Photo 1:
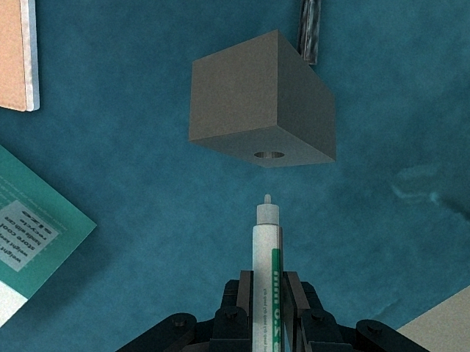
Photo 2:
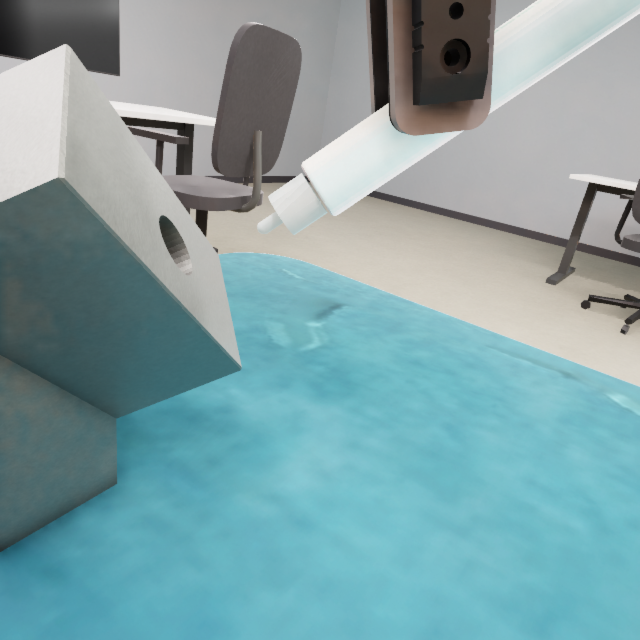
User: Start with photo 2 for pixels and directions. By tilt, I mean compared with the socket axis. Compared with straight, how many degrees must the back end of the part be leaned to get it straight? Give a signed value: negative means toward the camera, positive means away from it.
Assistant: +1.9°
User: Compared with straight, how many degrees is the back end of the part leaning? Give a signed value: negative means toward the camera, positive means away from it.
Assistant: -1.9°
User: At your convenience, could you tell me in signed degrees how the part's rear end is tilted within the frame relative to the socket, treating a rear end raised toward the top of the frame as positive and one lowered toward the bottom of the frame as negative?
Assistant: +11.4°
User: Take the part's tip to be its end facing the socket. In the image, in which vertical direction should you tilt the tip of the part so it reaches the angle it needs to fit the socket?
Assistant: Up
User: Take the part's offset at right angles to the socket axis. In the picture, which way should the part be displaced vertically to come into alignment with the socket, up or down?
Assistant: Up
